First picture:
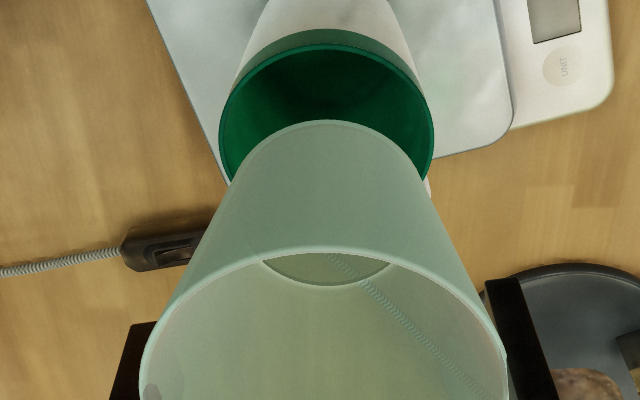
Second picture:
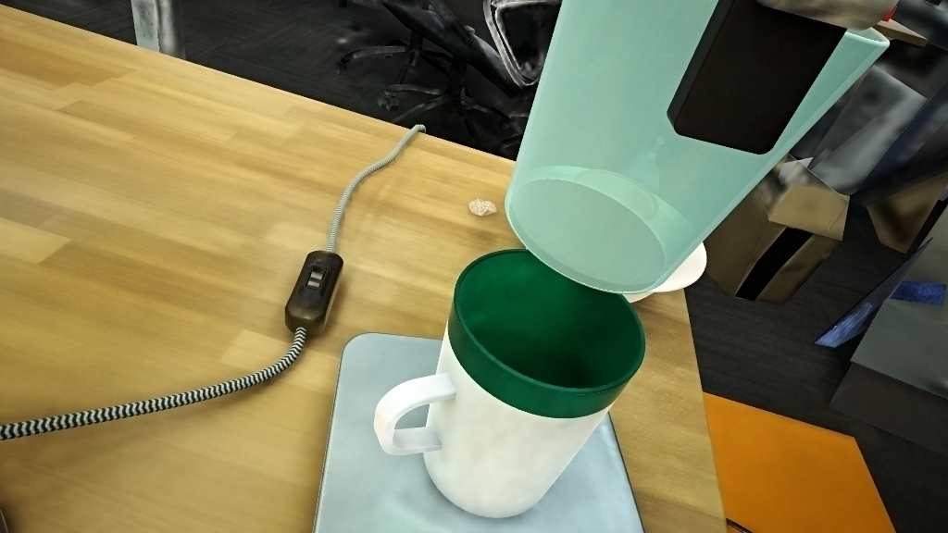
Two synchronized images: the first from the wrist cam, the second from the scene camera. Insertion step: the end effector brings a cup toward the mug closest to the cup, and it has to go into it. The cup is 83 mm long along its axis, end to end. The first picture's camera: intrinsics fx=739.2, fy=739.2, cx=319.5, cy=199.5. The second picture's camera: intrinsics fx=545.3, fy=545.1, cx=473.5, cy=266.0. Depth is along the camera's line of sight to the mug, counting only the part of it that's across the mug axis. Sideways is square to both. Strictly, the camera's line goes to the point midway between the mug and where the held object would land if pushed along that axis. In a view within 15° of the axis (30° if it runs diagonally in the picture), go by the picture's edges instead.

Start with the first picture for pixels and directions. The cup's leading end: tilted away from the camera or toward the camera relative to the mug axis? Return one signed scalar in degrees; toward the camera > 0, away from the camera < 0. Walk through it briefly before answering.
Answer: Leading end at (327, 207)
50 mm back along its center line: (325, 308)
If it were straight, that would be at (325, 321)
The difference has a component of 12.5 px toward the camera
At about 3.06 px/mm, that's 12.5 / 3.06 = 4.1 mm
Its back end leans asin(4.1 / 50) = 5° that way, so its leading end points away from the camera
Final answer: -5
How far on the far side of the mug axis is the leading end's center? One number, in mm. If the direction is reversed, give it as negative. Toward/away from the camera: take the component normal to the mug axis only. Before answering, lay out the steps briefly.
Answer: The first picture: leading end at (327, 207), mug at (326, 147)
The second picture: leading end at (586, 233), mug at (551, 310)
Let g be the gap along the axis, d the offset away from the first picture's camera, and s the offset to the right in the first picture
s ≈ 0.7 mm
In the first picture it looks 18.2 mm out along the axis: 0.49 g + 0.87 d = 18.2
In the second picture it looks 28.3 mm out along the axis: 0.77 g - 0.1 d - 0.63 s = 28.3
Solving: g = 37.3 mm, d = -0.1 mm
Final answer: -0.1
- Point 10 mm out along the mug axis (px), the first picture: (325, 161)
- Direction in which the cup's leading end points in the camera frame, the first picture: [0.02, -0.48, 0.88]
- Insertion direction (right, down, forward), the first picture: [0.01, -0.55, 0.83]
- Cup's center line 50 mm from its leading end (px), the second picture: (663, 95)
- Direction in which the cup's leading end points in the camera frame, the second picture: [-0.30, 0.73, 0.62]
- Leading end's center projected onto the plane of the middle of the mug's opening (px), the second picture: (551, 312)
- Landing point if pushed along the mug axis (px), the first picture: (328, 146)
